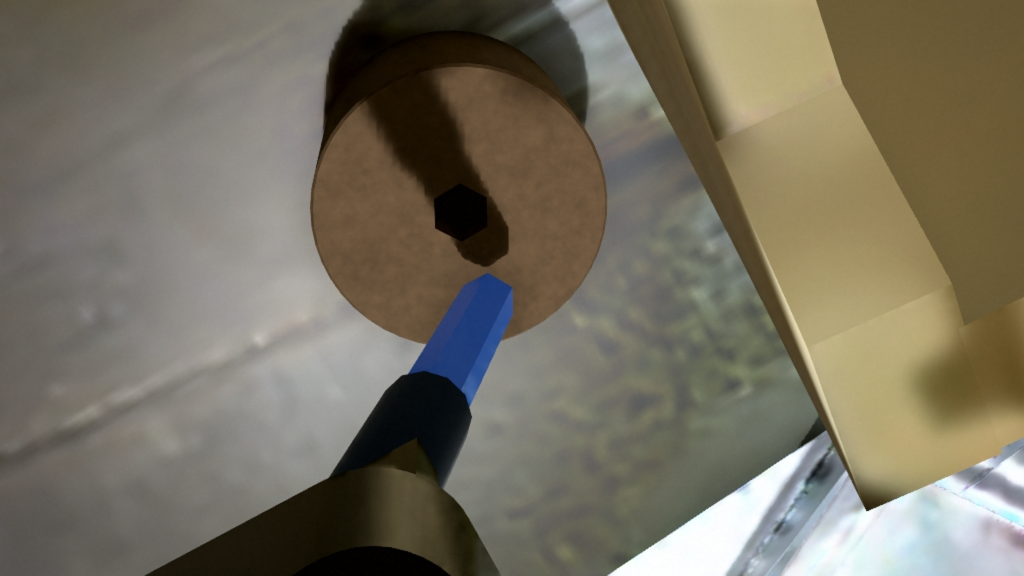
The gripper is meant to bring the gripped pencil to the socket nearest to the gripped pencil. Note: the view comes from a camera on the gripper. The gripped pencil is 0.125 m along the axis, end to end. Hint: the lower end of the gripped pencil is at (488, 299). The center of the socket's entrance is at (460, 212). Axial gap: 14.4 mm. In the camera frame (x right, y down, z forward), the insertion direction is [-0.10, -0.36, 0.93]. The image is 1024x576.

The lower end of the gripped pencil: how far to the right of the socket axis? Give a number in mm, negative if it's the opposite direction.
1.6
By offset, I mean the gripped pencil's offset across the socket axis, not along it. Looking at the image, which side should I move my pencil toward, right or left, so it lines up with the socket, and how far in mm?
Left, 1.6 mm
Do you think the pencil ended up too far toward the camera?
No
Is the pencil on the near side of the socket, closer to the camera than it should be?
No
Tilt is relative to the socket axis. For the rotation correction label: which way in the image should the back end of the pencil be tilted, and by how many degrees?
Right, 14.0°
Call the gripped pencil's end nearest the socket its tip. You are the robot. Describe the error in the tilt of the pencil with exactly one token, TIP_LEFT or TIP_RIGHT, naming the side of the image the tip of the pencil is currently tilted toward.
TIP_RIGHT
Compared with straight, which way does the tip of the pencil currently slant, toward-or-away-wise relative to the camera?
Away from the camera
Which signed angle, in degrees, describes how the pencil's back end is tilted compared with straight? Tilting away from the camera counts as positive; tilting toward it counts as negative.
-5.3°
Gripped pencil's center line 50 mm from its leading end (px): (416, 431)
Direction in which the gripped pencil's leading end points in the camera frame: [0.16, -0.32, 0.94]
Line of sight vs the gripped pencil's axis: 21.7°
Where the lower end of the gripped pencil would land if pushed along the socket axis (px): (481, 269)
